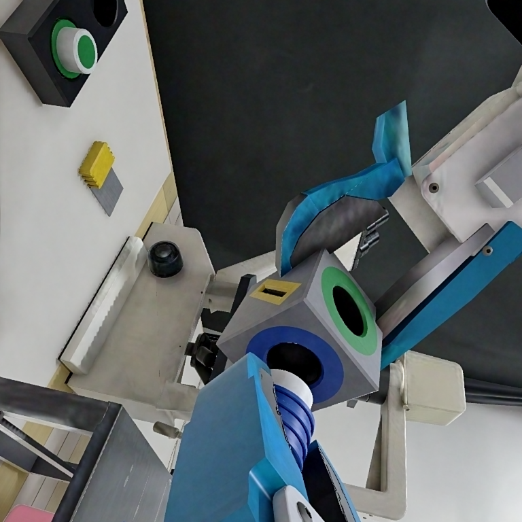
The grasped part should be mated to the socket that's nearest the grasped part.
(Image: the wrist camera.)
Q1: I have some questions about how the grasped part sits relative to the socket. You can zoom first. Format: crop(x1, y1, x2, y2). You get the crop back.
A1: crop(220, 300, 340, 420)
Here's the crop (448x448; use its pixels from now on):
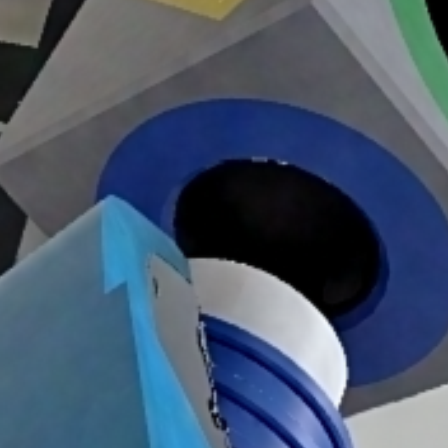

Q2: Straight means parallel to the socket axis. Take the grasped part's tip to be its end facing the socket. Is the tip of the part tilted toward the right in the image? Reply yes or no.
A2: yes

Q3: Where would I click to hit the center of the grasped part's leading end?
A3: (239, 339)

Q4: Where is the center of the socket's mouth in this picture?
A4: (272, 250)

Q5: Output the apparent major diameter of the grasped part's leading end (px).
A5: 227

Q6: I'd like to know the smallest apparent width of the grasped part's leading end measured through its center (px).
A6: 145

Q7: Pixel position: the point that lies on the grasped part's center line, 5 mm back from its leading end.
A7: (228, 365)

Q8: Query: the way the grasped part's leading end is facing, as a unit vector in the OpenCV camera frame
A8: [0.37, -0.47, 0.80]

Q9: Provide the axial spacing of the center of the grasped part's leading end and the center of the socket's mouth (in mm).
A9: 19

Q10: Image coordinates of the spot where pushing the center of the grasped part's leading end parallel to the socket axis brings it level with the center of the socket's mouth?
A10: (270, 248)

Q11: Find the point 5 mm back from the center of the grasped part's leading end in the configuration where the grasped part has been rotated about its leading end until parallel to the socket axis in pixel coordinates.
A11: (230, 365)
